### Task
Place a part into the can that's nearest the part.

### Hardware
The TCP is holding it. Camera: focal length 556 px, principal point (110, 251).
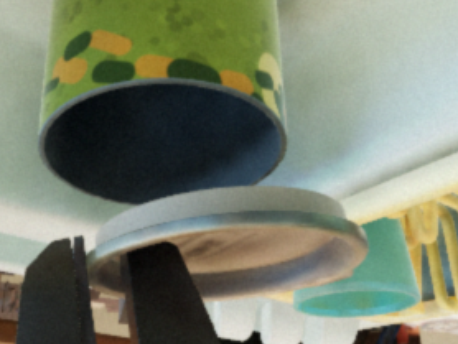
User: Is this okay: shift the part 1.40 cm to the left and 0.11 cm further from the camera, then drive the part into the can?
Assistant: Not yet. Swing the part's back end 5° to the left and 3° nearer to the camera, pivoting on its leading end. Then make that move, and slide it straight in.
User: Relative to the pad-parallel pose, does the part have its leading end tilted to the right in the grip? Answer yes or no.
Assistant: yes
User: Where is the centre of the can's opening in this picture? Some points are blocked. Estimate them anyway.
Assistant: (160, 156)
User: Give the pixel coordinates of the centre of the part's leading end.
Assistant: (217, 235)
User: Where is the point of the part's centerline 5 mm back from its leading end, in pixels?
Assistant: (219, 255)
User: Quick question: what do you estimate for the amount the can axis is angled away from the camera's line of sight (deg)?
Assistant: 60
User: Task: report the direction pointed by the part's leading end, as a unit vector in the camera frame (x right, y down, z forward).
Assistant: [-0.05, -0.95, 0.30]
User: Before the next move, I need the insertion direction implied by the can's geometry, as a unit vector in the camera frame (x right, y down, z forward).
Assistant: [0.04, -0.94, 0.34]
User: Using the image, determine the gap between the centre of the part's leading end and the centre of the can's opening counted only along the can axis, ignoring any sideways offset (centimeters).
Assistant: 2.27
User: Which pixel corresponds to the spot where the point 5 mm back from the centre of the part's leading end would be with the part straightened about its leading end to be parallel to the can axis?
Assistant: (218, 255)
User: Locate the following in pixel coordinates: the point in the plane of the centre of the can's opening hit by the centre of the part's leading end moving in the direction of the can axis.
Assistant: (215, 152)
